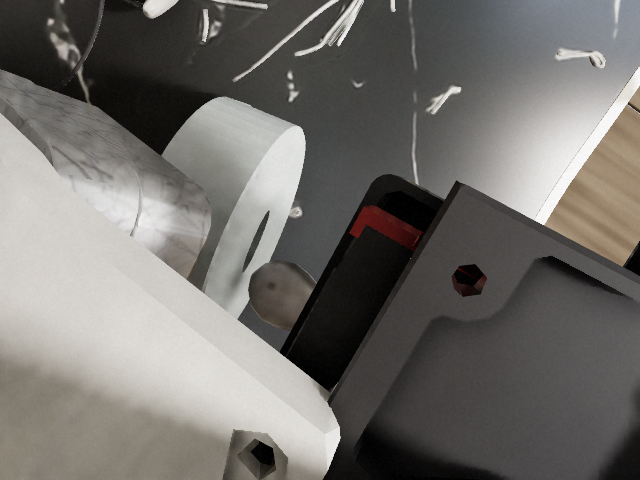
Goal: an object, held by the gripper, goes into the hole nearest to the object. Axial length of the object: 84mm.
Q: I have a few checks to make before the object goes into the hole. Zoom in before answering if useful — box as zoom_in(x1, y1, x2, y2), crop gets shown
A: zoom_in(160, 190, 360, 390)
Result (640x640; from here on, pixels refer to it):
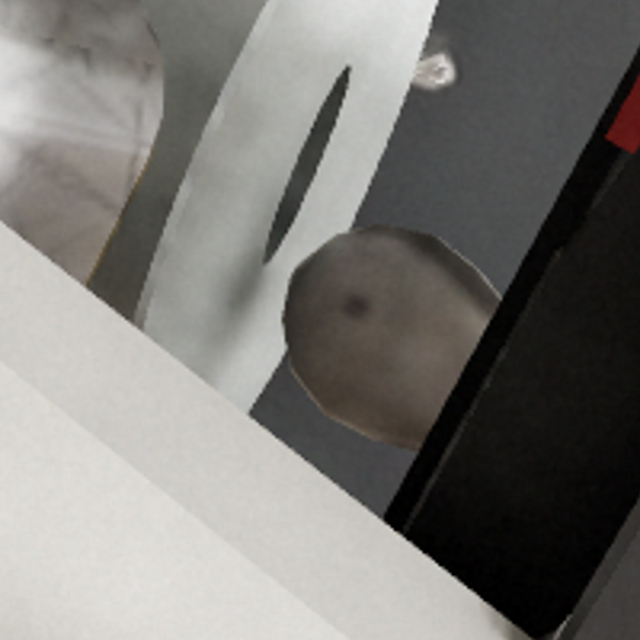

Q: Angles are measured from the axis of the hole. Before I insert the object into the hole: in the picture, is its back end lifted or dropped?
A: Dropped

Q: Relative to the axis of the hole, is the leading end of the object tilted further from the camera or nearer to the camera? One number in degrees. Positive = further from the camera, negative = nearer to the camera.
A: 12

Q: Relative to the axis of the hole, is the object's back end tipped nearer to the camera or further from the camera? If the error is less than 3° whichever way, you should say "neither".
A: nearer

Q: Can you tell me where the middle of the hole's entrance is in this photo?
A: (307, 165)

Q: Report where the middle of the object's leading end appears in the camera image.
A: (299, 272)

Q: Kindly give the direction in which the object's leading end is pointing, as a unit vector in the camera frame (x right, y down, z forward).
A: [-0.80, -0.50, 0.32]

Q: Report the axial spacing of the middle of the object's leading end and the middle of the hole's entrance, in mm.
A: 3.4 mm

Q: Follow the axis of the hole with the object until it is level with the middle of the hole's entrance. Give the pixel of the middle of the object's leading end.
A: (264, 256)

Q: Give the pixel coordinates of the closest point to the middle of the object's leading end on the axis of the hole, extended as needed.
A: (342, 180)

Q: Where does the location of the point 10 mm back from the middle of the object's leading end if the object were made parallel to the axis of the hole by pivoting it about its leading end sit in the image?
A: (406, 319)
